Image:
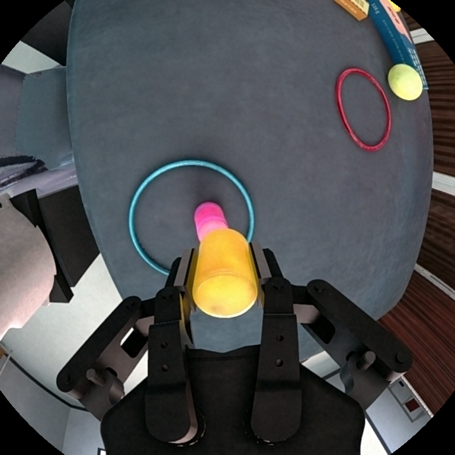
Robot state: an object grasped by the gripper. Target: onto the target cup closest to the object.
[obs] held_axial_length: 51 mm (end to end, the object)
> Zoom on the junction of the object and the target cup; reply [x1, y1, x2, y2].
[170, 180, 310, 320]
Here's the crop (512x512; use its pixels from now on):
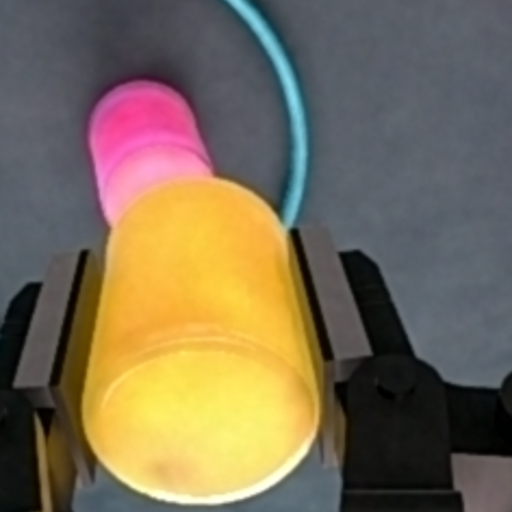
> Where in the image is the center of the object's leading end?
(197, 261)
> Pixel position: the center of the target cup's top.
(161, 200)
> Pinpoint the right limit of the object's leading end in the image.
(286, 238)
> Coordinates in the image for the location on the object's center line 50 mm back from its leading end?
(201, 424)
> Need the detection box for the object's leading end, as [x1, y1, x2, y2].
[107, 176, 288, 337]
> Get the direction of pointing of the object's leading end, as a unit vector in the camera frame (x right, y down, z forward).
[-0.02, -0.36, 0.93]
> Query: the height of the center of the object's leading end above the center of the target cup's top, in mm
28.4 mm
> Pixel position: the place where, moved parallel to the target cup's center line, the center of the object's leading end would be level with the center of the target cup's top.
(178, 207)
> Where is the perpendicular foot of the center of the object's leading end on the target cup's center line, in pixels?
(178, 254)
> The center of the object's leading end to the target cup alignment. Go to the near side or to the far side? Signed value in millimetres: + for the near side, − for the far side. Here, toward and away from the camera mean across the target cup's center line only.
3.0
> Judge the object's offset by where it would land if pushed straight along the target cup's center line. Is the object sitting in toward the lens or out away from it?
out
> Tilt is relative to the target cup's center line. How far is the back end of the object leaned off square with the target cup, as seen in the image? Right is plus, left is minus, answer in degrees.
-9°
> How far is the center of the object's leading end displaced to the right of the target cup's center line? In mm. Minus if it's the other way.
3.3
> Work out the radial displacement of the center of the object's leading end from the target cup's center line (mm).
4.5 mm
